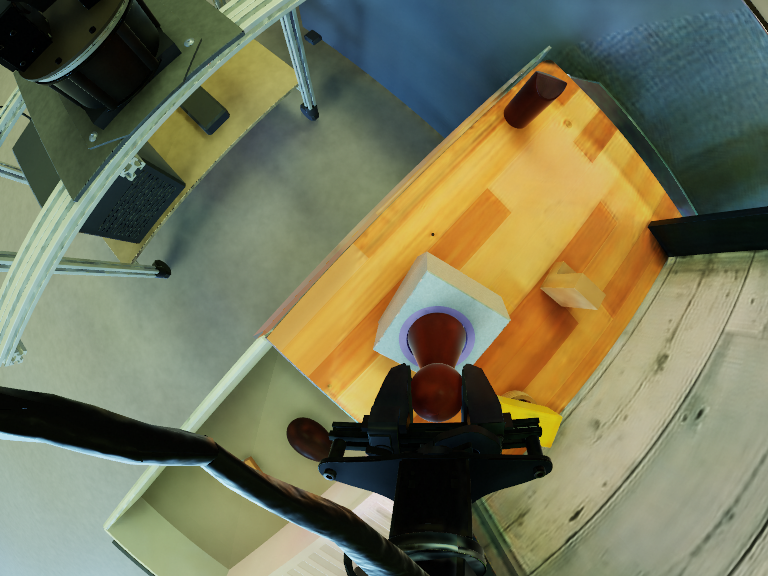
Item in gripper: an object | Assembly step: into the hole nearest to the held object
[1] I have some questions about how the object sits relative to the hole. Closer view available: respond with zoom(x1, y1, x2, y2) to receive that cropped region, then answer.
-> zoom(350, 300, 510, 460)
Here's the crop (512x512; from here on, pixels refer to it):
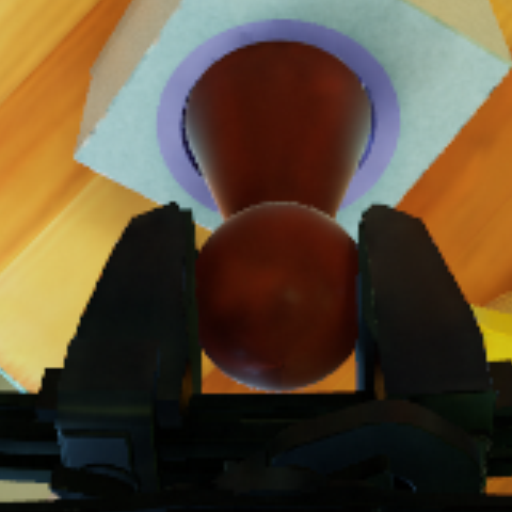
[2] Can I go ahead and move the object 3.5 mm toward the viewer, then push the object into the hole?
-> Not yet. That move goes the wrong way. Shift the object 3.5 mm away from the viewer. Then push it straight in.
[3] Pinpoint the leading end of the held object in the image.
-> (278, 119)
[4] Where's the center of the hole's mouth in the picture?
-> (278, 128)
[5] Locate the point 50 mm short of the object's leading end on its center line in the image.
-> (279, 273)
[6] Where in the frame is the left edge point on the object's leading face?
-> (185, 122)
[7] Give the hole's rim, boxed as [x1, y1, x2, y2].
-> [180, 42, 375, 207]
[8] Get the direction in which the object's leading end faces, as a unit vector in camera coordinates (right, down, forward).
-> [0.12, -0.41, 0.90]
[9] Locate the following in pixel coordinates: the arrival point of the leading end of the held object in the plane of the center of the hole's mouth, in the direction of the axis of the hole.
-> (278, 114)
